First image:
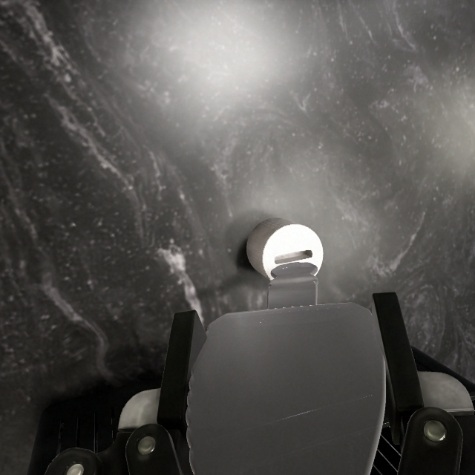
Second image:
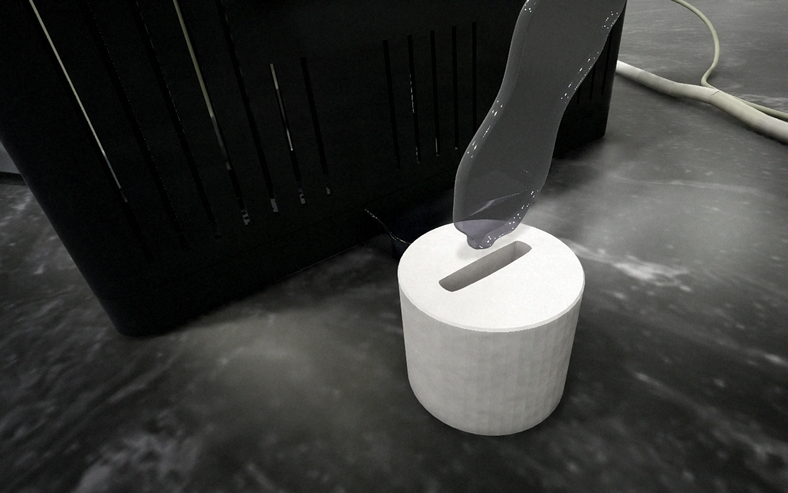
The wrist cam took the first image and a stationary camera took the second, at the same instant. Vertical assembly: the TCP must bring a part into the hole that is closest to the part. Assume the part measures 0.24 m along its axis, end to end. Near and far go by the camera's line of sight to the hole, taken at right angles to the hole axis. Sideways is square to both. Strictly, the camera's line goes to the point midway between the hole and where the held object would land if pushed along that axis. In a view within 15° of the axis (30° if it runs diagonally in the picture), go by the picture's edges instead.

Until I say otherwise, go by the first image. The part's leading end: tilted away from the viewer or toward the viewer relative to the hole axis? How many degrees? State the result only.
22° away

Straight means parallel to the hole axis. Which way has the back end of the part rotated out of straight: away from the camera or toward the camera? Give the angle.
Toward the camera, 22°
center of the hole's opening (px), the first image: (293, 256)
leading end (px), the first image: (294, 264)
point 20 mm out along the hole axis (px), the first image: (306, 263)
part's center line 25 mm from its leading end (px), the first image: (293, 271)
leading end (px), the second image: (477, 248)
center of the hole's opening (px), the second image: (487, 264)
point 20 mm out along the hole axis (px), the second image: (490, 186)
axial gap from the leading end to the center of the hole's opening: 2.1 mm
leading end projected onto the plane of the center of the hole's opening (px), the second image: (477, 255)
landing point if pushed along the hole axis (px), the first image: (293, 263)

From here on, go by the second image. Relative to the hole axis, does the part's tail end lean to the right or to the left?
right
